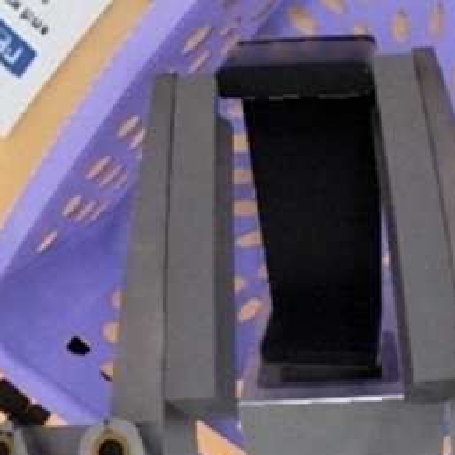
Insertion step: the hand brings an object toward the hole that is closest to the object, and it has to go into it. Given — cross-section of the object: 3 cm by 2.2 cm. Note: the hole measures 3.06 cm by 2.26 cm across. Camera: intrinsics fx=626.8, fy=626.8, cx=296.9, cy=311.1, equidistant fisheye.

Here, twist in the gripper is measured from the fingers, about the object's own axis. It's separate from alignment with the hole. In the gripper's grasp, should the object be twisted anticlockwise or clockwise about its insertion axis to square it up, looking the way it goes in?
Anticlockwise
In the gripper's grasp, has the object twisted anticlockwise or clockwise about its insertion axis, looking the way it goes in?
Clockwise
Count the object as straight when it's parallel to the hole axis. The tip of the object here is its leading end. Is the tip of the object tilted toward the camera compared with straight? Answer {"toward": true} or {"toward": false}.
{"toward": false}
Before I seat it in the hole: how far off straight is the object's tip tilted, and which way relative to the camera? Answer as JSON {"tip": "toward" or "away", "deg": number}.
{"tip": "away", "deg": 12.4}
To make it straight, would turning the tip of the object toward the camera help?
Yes
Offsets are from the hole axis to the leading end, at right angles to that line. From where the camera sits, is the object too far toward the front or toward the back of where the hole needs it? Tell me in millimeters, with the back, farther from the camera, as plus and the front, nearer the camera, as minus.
-4.7 mm
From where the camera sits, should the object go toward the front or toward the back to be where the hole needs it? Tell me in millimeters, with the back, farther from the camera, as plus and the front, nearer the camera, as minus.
+4.7 mm
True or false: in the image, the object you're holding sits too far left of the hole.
True
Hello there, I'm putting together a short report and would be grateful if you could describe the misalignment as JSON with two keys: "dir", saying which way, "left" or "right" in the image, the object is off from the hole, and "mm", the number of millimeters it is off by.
{"dir": "left", "mm": 0.7}
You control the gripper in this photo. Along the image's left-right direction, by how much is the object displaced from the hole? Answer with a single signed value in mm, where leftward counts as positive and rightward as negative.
+0.7 mm
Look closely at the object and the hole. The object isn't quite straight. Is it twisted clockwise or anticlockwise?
clockwise
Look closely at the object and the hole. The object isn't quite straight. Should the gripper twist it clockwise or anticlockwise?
anticlockwise
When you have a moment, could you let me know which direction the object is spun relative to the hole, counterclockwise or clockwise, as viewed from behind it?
Clockwise
